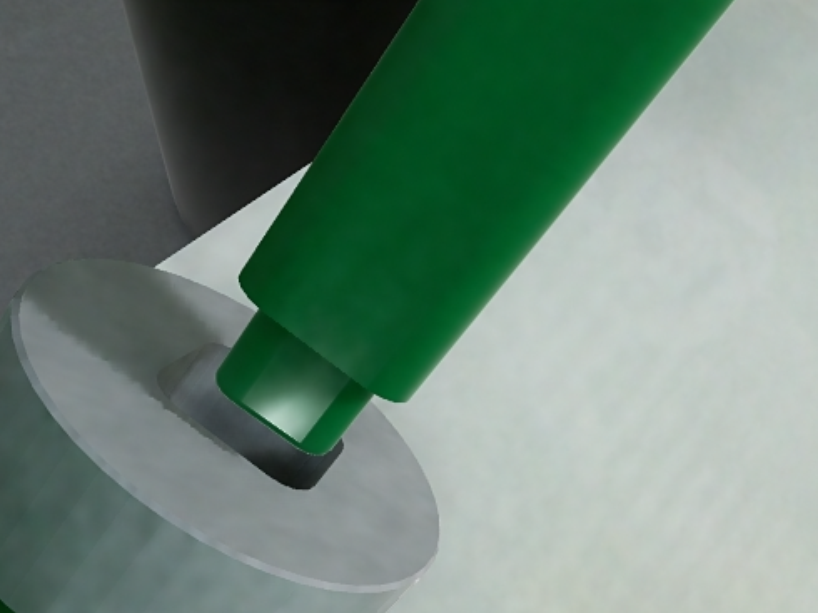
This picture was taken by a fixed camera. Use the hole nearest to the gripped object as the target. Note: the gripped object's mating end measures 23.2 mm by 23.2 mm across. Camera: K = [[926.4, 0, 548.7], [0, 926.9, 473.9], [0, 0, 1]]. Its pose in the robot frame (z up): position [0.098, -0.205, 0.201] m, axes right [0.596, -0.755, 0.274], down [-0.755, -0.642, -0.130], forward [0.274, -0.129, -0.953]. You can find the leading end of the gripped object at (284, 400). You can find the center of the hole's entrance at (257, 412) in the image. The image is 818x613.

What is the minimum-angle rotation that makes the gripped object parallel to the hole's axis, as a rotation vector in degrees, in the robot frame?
[0, 5, 0]
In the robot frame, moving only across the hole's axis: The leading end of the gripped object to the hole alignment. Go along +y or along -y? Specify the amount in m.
+y, 0.0030 m
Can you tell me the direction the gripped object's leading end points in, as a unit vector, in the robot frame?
[-0.77, -0.01, -0.64]
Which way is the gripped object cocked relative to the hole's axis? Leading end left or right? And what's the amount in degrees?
right, 1°
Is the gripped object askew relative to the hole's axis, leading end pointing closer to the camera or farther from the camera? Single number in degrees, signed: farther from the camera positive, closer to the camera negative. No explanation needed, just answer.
5
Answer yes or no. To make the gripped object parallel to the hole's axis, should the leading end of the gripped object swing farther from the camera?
no
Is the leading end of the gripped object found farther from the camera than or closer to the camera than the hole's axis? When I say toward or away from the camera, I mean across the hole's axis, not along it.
closer
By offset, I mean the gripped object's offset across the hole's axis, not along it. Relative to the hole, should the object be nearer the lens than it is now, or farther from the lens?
Farther
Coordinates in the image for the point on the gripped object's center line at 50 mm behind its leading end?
(532, 63)
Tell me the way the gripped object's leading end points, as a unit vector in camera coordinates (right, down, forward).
[-0.63, 0.67, 0.40]
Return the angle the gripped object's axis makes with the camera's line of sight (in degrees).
60°
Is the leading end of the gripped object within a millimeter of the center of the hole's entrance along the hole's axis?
no
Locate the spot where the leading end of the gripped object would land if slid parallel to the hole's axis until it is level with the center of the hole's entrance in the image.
(250, 444)
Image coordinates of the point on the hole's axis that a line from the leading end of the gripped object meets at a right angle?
(290, 370)
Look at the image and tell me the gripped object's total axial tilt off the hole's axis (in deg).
5°
